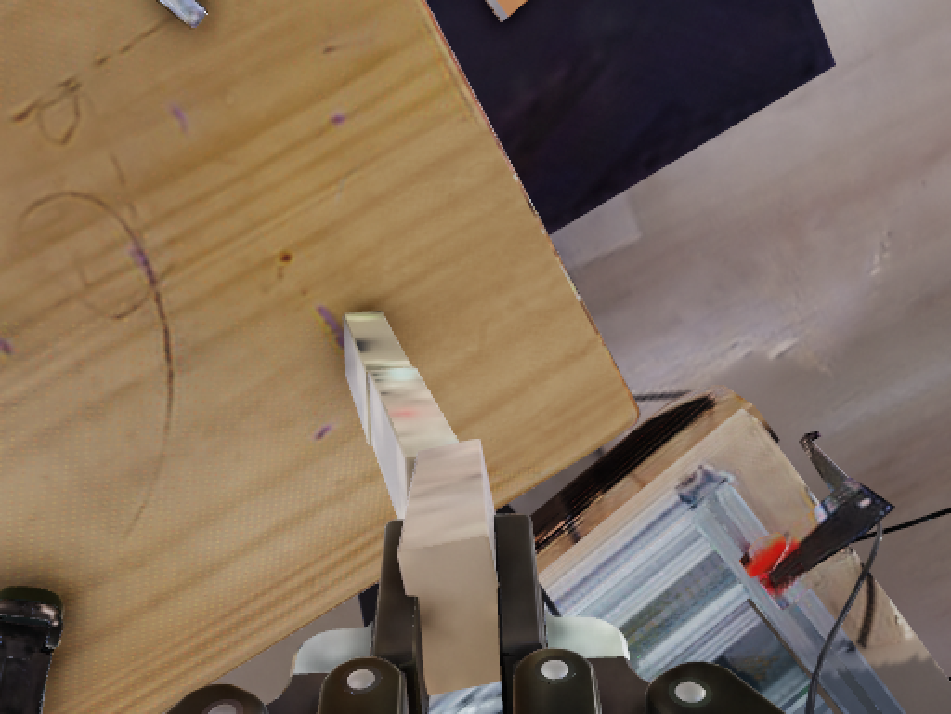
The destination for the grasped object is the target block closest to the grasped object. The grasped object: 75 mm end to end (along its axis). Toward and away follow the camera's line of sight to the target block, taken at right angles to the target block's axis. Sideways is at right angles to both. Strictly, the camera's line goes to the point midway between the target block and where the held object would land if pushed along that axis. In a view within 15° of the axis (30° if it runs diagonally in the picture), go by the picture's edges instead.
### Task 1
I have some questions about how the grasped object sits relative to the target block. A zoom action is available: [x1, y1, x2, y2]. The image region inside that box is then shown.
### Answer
[260, 194, 780, 714]
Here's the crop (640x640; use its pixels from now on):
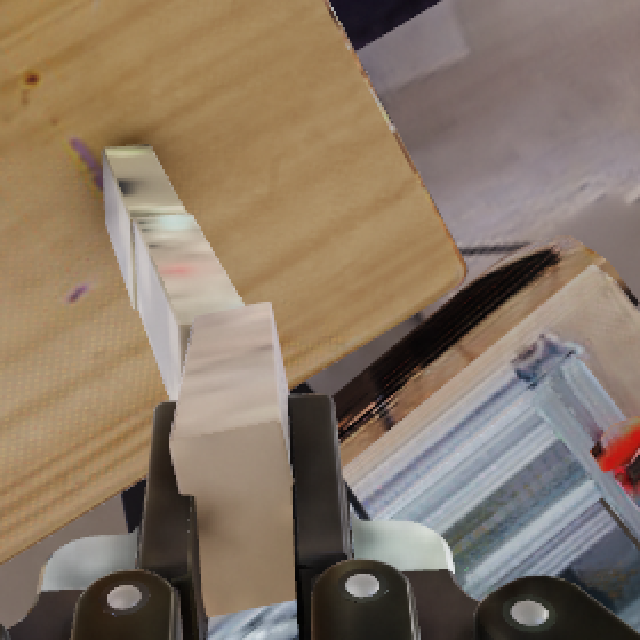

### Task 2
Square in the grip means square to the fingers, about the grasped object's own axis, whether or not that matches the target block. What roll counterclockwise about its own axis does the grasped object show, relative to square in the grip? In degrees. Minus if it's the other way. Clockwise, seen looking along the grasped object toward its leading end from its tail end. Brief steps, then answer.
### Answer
Across its leading end, its midline runs from (206, 378) to (283, 363)
Square in the fingers, that would run from (205, 373) to (284, 368)
So it's rolled about 8° counterclockwise
=> 8

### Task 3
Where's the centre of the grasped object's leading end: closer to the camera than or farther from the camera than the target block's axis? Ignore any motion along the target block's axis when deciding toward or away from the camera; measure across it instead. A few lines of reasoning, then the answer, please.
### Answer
Leading end at (244, 371), target block at (217, 379)
Gap along the axis ≈ 10.3 mm
Pushed straight on, it lands at (234, 349)
Its miss has a component of 19.3 px closer to the camera
Scale that way ≈ 4.55 px/mm
Offset = 19.3 / 4.55 = 4.2 mm
=> closer

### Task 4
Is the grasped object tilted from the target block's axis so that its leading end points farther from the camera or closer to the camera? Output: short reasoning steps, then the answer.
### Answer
If it were straight, the grasped object would be seen about 27° from end-on
It's seen about 14° from end-on
Its tail end leans 27 - 14 = 13° closer to the camera, so its leading end points farther from the camera
=> farther

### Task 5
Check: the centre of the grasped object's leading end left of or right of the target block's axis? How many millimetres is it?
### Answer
5.5 mm right

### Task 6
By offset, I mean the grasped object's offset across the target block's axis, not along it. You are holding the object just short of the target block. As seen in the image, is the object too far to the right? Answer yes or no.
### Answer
Yes

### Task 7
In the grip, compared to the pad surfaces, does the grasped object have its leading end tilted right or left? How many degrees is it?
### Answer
1 degree left

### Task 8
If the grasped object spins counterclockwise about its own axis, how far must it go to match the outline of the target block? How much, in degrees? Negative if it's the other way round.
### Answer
-9

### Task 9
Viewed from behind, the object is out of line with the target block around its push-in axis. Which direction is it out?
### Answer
Counterclockwise

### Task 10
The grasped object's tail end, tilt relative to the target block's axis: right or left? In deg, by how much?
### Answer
6 degrees left

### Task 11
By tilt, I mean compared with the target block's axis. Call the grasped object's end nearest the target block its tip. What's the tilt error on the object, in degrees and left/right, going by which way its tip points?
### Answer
6° right

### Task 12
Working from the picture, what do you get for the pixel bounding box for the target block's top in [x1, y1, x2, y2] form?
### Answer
[177, 316, 256, 440]

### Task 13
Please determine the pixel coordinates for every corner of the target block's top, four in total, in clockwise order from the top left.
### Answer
(177, 324), (253, 316), (256, 431), (182, 440)
